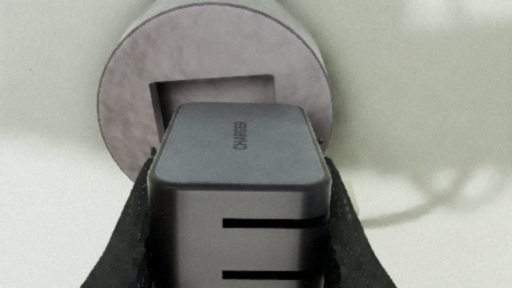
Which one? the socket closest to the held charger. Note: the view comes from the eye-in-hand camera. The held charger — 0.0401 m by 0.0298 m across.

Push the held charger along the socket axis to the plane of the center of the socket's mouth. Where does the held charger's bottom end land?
(240, 120)

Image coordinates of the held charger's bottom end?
(240, 145)

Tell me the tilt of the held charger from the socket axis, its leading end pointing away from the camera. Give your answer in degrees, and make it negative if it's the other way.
10.4

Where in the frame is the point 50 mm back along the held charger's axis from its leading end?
(239, 214)

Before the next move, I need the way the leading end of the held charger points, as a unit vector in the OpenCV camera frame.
[-0.02, -0.34, 0.94]

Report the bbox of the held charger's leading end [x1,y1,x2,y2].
[188, 100, 293, 186]

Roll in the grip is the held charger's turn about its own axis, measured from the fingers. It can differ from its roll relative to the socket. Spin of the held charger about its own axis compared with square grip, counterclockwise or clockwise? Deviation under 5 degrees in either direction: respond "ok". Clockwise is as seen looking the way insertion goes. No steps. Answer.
ok

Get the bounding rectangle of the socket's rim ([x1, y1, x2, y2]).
[148, 73, 278, 163]

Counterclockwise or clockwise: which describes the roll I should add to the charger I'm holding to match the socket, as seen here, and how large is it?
Counterclockwise, 5.7°.
